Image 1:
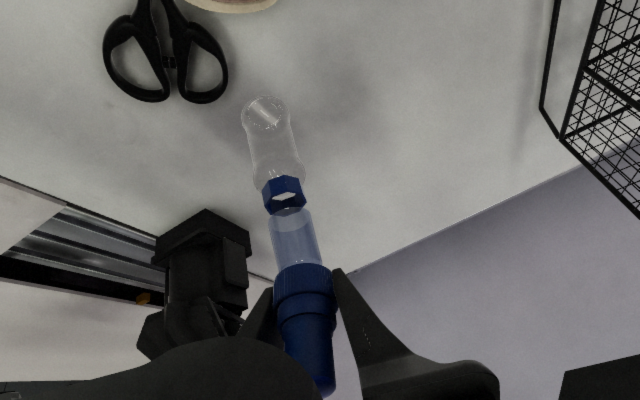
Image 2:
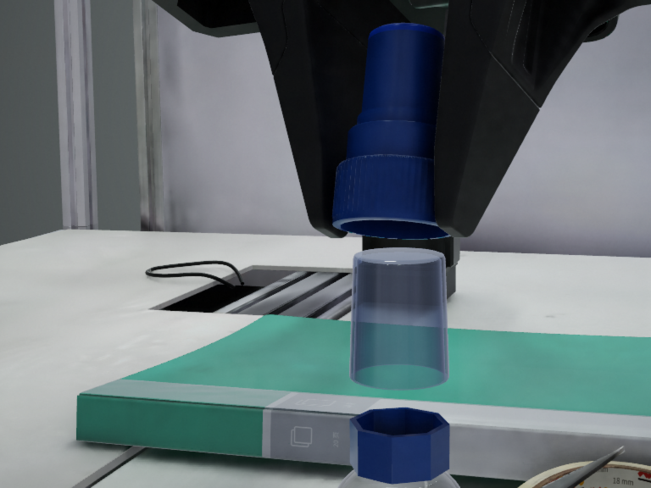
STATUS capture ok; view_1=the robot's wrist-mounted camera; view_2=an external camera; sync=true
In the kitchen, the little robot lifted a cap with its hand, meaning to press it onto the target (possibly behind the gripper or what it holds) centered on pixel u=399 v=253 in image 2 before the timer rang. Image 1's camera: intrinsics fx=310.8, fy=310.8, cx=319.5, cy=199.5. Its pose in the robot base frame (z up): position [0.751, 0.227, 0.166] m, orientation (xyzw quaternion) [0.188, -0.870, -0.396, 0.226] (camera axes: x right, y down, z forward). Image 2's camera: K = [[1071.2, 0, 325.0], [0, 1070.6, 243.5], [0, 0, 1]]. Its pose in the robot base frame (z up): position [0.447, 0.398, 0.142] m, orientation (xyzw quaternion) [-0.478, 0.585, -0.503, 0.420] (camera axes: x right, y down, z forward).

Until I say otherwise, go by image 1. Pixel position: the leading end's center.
(304, 282)
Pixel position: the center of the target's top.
(301, 270)
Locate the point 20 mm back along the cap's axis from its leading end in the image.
(307, 323)
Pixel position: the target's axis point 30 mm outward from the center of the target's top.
(317, 337)
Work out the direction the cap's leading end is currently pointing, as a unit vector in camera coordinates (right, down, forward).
[-0.08, -0.62, 0.78]
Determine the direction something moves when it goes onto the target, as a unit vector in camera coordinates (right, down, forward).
[-0.25, -0.77, 0.58]
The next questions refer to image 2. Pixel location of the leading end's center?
(395, 229)
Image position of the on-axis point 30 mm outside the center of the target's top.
(398, 118)
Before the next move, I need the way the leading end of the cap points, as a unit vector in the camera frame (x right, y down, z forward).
[-0.07, 0.99, -0.15]
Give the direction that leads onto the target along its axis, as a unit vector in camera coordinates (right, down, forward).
[0.01, 0.99, 0.14]
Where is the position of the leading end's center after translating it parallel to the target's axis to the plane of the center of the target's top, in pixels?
(395, 254)
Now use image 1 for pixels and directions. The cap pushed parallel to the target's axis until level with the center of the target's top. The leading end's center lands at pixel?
(302, 271)
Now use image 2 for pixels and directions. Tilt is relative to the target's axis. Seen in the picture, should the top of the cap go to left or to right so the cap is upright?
left
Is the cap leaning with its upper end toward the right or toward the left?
Its upper end is leaning toward the right.
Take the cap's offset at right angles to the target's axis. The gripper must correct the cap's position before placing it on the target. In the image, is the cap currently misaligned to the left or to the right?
To the left
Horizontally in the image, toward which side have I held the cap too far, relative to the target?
The left.
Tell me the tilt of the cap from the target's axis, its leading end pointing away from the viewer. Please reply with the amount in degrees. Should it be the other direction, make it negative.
-17
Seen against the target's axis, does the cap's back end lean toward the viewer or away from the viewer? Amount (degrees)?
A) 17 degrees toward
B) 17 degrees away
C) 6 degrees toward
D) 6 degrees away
B
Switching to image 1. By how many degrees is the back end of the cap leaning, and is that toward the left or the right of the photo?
8°, toward the left.
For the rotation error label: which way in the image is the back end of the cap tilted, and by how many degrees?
Left, 8°
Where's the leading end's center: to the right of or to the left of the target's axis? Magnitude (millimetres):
0 mm
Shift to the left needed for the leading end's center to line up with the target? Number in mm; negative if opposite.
0
